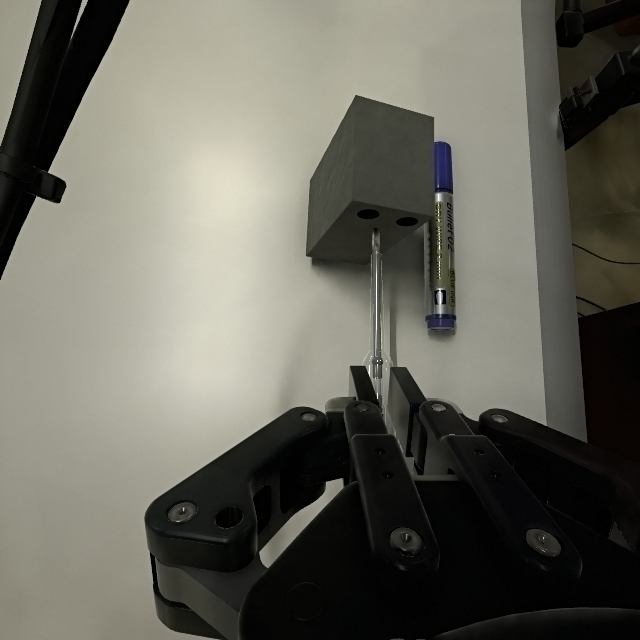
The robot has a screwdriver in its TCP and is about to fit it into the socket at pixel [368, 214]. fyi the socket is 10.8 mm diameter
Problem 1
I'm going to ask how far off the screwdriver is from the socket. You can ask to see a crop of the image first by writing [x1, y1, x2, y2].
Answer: [320, 200, 430, 310]
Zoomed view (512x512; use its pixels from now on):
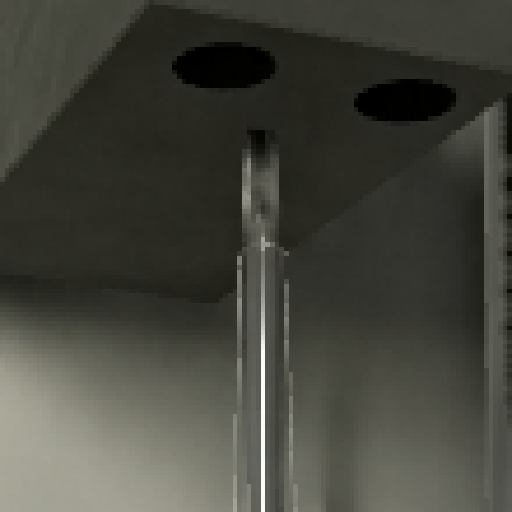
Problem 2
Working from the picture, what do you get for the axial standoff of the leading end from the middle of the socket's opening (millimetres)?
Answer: 4 mm
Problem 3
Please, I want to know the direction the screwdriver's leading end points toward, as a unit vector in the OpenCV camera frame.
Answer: [0.03, -0.97, 0.24]
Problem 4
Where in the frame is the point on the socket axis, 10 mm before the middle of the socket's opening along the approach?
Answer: [222, 158]
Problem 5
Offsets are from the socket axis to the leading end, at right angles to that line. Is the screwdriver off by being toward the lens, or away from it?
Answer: Away from the lens, 7 mm.
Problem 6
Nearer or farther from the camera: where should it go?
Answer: nearer
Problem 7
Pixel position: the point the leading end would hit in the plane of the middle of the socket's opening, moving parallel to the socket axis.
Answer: [261, 94]
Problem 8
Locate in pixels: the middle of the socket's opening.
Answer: [224, 67]
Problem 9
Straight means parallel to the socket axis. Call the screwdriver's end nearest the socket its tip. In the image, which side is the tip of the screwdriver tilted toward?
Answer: Left
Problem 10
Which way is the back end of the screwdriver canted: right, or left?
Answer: It's canted right.
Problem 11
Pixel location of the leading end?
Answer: [260, 130]
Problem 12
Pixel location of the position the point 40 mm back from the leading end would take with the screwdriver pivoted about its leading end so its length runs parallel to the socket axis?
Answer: [252, 499]
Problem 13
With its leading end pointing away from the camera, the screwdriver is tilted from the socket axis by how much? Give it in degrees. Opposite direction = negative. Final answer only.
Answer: +3
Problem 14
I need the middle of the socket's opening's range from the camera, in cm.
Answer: 18.9 cm
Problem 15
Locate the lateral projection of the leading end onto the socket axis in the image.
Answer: [223, 104]
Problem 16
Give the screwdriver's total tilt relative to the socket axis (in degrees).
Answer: 4°
